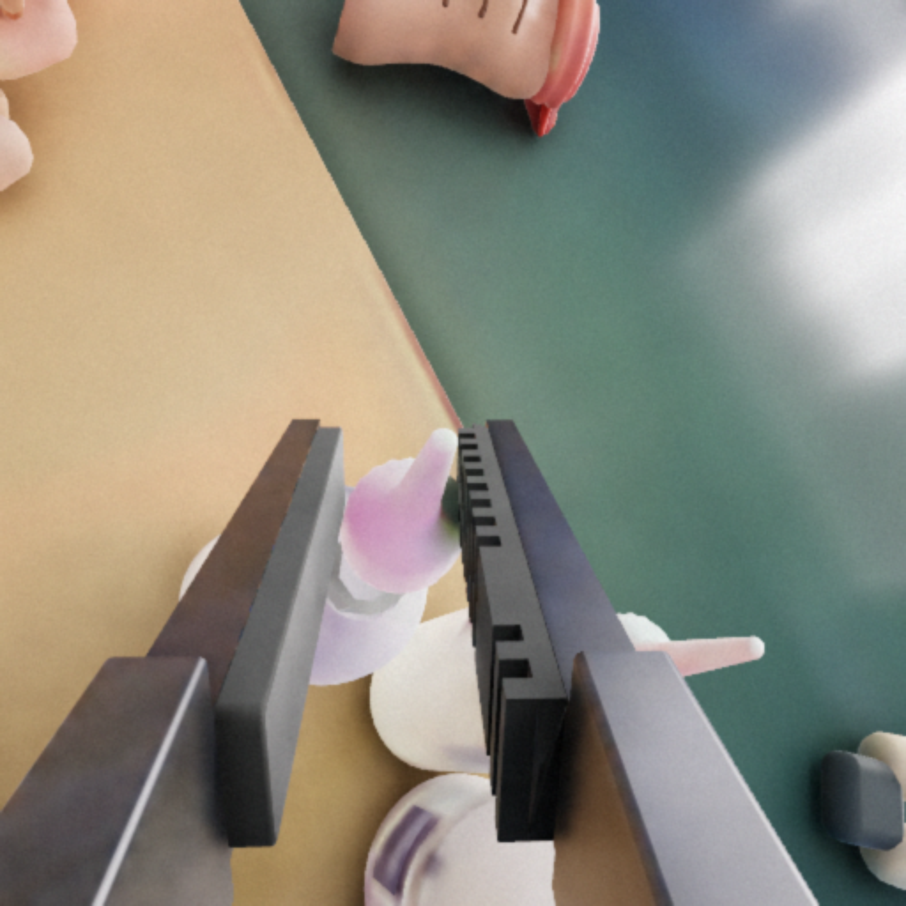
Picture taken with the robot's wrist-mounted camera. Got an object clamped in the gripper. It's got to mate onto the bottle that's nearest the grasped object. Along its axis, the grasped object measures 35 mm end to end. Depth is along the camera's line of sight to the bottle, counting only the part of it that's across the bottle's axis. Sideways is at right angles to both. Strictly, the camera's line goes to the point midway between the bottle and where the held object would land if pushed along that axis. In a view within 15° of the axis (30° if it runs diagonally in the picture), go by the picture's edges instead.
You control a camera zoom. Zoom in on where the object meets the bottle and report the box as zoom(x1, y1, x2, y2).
zoom(220, 380, 600, 760)
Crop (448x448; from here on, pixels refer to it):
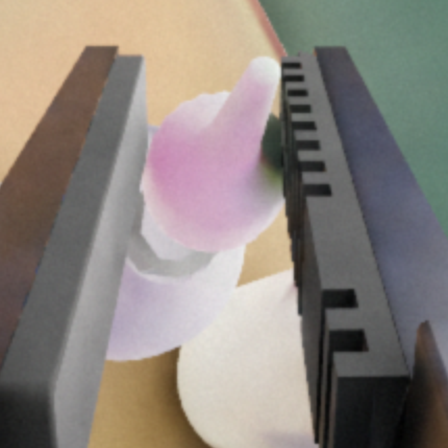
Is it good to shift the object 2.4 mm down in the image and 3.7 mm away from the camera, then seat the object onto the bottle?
Not yet. That move goes the wrong way. Tilt the object's tail end 11° down in the image and 8° away from the camera, pivoting on its leading end. Move the object 2.4 mm down in the image and 3.7 mm towards the camera. Then push it straight on.
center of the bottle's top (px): (178, 222)
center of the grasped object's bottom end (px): (211, 184)
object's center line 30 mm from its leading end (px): (250, 90)
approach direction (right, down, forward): [-0.38, 0.26, 0.89]
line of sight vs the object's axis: 17°
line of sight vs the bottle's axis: 18°
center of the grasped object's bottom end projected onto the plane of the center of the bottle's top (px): (195, 192)
